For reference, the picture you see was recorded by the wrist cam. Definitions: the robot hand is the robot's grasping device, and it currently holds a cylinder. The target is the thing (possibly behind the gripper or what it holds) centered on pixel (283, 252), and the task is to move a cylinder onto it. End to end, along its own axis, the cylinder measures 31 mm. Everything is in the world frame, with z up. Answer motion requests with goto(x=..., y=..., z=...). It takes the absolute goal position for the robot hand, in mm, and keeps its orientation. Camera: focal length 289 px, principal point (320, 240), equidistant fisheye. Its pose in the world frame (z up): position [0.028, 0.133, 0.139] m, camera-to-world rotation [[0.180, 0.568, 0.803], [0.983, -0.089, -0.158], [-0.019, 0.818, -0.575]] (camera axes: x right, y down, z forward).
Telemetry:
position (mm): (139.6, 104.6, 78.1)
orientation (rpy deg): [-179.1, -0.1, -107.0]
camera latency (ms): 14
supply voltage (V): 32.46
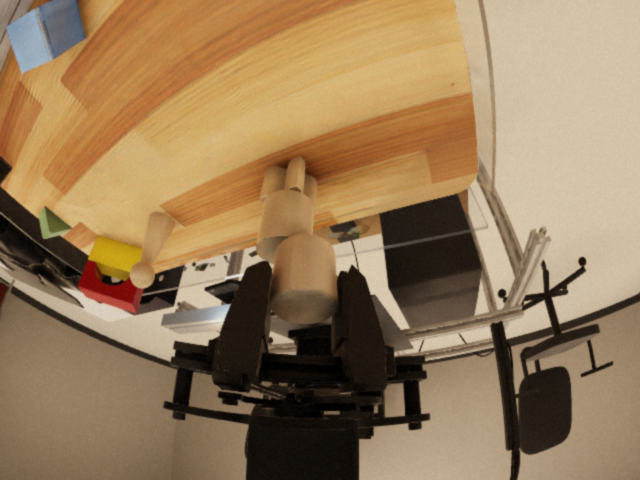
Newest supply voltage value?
32.46 V

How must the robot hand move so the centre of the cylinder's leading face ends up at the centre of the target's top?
goto(x=141.5, y=92.7, z=74.5)
